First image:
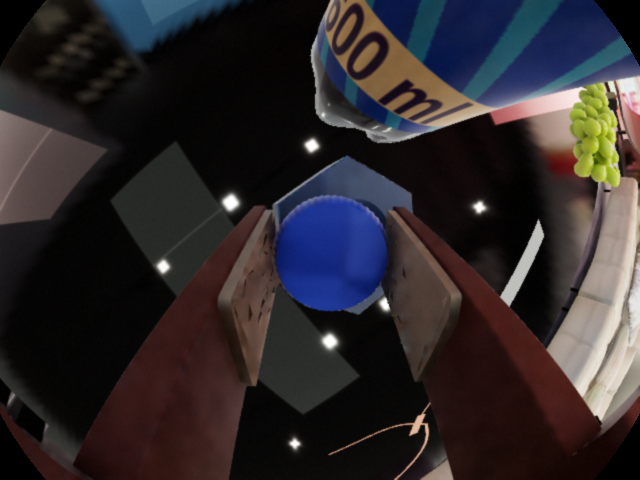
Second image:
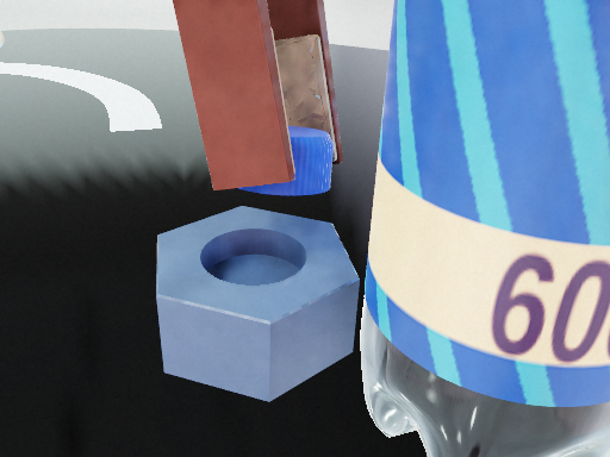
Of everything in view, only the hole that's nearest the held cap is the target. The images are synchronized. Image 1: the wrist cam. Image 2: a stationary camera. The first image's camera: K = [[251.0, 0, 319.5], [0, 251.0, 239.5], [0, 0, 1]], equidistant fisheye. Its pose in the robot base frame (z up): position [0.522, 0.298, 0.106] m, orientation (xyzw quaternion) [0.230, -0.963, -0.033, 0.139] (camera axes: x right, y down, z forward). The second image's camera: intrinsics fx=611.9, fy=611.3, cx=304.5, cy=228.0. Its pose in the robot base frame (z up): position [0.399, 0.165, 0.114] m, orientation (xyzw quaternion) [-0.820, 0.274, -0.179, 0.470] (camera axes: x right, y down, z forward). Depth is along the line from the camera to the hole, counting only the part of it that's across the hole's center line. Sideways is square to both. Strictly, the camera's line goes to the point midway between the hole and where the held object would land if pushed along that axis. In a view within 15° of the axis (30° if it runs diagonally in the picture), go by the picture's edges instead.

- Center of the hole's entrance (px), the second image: [253, 254]
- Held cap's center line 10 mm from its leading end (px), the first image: [331, 254]
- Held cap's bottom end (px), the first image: [328, 245]
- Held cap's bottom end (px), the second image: [279, 184]
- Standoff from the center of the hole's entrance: 16.7 mm
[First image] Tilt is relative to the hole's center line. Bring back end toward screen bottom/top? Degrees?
Toward screen top, 9°
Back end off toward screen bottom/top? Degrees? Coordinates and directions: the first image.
Toward screen bottom, 9°
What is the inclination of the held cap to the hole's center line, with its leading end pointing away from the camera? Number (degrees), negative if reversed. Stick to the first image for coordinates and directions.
+11
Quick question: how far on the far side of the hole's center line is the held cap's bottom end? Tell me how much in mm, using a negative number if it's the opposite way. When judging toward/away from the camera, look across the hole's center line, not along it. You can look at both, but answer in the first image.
-14.5
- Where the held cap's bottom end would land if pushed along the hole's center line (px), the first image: [315, 238]
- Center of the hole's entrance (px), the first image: [354, 239]
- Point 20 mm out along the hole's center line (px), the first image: [379, 247]
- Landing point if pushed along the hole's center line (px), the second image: [278, 232]
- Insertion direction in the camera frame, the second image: [-0.04, 0.87, 0.49]
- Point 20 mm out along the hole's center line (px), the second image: [253, 193]
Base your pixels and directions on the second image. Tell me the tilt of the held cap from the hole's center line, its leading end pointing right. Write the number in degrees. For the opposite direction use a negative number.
-2
